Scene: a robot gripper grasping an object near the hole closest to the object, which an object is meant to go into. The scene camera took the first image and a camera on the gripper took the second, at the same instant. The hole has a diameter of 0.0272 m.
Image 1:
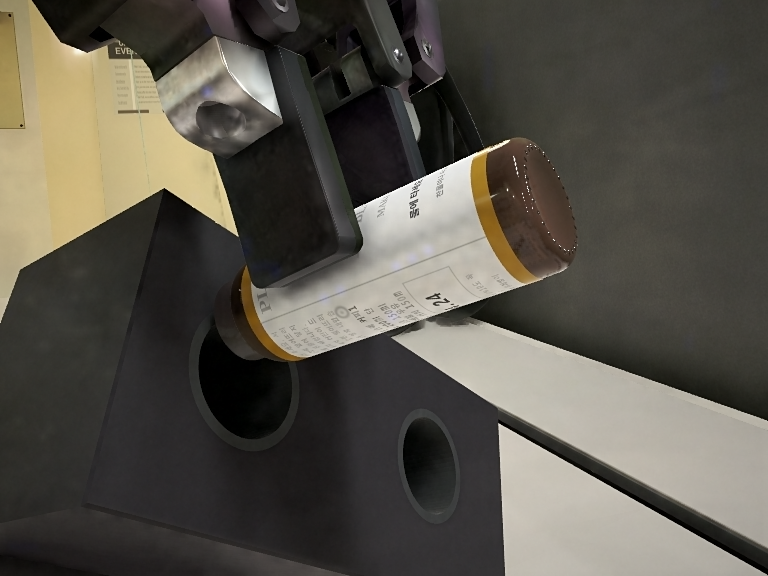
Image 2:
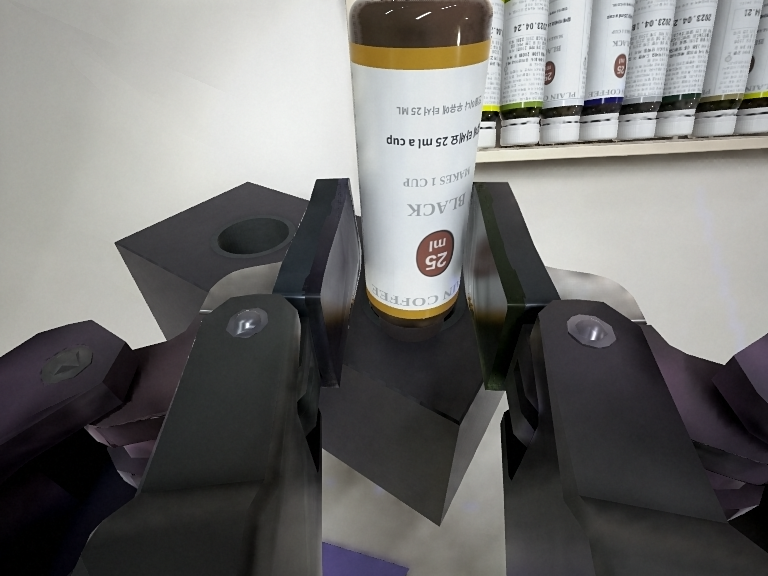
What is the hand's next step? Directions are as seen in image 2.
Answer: Shift the object 11.9 mm away from the camera. Then push it straight in.
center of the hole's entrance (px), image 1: x=248, y=376
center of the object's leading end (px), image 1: x=246, y=319
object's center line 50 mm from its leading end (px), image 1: x=439, y=243
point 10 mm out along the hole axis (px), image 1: x=281, y=365
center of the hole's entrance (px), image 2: x=413, y=297
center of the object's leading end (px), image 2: x=411, y=317
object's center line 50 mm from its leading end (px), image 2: x=416, y=135
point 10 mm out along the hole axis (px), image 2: x=414, y=271
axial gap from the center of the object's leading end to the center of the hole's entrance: 2.7 mm
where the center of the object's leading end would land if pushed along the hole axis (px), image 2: x=410, y=324
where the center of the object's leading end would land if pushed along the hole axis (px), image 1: x=237, y=323

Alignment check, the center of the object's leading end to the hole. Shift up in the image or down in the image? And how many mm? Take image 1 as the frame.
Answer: down, 11.7 mm
